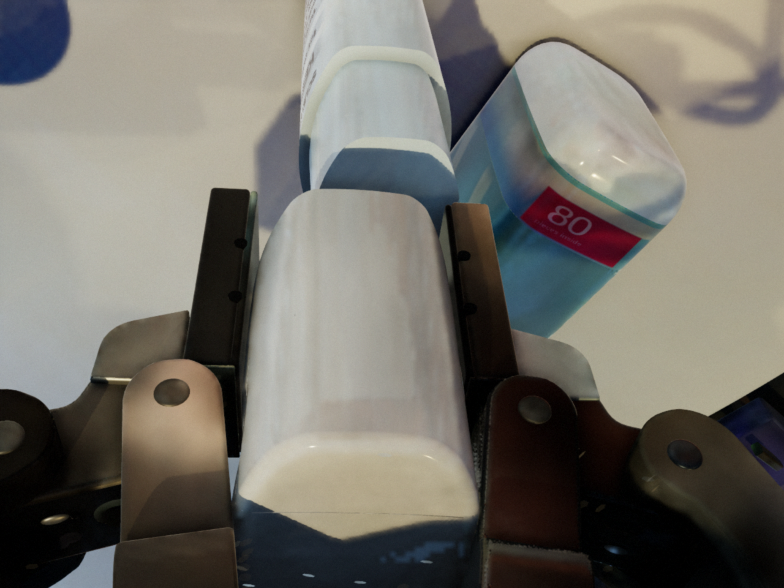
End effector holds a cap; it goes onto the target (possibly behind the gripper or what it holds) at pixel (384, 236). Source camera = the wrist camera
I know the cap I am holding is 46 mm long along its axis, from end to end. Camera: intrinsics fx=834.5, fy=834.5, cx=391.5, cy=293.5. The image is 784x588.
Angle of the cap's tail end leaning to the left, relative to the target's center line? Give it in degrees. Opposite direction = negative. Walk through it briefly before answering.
Leading end at [349, 306]
30 mm back along its center line: [351, 461]
If it were straight, that would be at [357, 461]
The difference has a component of 6.4 px to the left
At about 7.6 px/mm, that's 6.4 / 7.6 = 0.8 mm
Its tail end leans asin(0.8 / 30) = 2° that way, so its leading end points to the right
Answer: 2

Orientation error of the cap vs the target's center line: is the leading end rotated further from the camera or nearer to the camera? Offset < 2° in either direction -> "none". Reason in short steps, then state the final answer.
If it were straight, the cap would be seen about 43° from end-on
It's seen about 43° from end-on
Its tail end leans 43 - 43 = 0°
Answer: none

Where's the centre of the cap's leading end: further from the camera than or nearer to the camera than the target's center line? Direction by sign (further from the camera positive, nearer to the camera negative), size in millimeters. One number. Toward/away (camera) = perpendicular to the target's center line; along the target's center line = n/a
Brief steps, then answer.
Leading end at [349, 306], target at [384, 236]
Gap along the axis ≈ 17.9 mm
Pushed straight on, it lands at [345, 236]
Its miss has a component of 2.9 px nearer to the camera
Scale that way ≈ 4.51 px/mm
Offset = 2.9 / 4.51 = 0.6 mm
Answer: -0.6
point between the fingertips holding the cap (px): [348, 240]
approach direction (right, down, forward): [-0.07, -0.67, 0.74]
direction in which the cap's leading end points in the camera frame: [-0.05, -0.67, 0.74]
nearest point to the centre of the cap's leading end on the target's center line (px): [391, 306]
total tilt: 2°
